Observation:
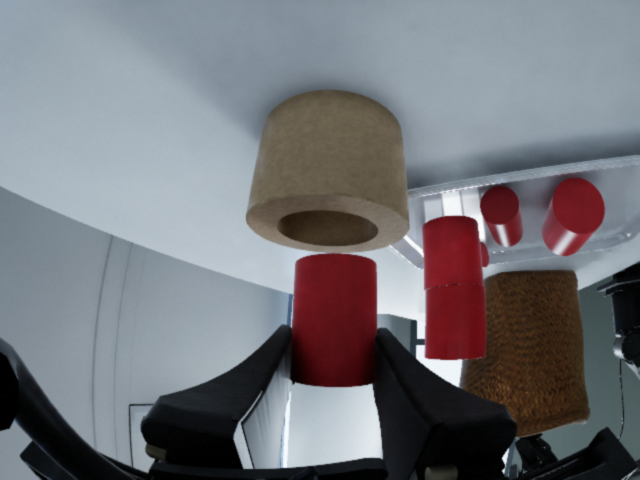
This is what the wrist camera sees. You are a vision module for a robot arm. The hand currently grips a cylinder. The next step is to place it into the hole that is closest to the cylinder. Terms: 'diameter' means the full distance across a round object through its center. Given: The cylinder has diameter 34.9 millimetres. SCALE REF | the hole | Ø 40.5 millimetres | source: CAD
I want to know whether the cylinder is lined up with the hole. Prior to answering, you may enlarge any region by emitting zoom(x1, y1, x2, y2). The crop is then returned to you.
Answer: zoom(170, 200, 450, 480)
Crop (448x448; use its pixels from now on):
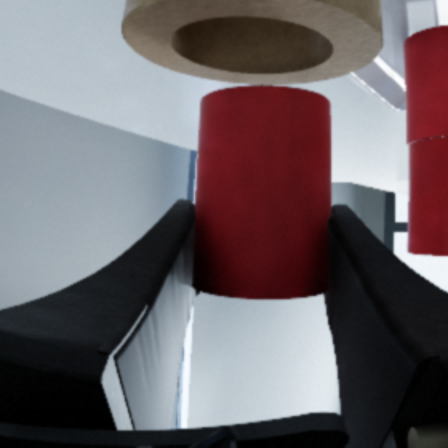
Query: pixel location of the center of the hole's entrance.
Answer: (251, 49)
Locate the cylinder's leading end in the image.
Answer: (265, 103)
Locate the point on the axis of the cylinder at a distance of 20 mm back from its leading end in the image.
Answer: (263, 177)
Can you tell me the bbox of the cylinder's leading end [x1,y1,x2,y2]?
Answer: [200, 84, 330, 118]
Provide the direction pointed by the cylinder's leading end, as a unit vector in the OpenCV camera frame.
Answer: [0.03, -0.94, 0.33]
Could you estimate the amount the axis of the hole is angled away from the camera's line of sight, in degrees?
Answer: 70 degrees
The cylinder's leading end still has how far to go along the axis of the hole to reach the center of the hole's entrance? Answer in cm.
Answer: 1.04 cm
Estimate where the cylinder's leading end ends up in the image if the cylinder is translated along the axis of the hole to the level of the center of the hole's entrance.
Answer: (267, 66)
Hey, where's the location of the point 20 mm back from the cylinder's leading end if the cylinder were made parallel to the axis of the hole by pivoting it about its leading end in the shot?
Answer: (261, 178)
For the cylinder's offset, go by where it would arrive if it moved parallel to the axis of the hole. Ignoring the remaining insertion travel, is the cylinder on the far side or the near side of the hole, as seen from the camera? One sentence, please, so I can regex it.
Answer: It is on the far side.
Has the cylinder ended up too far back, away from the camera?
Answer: Yes
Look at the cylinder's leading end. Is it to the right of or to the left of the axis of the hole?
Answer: Right
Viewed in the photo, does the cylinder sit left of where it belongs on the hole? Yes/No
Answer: No
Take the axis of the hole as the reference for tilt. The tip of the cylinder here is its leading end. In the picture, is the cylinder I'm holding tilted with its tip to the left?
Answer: Yes
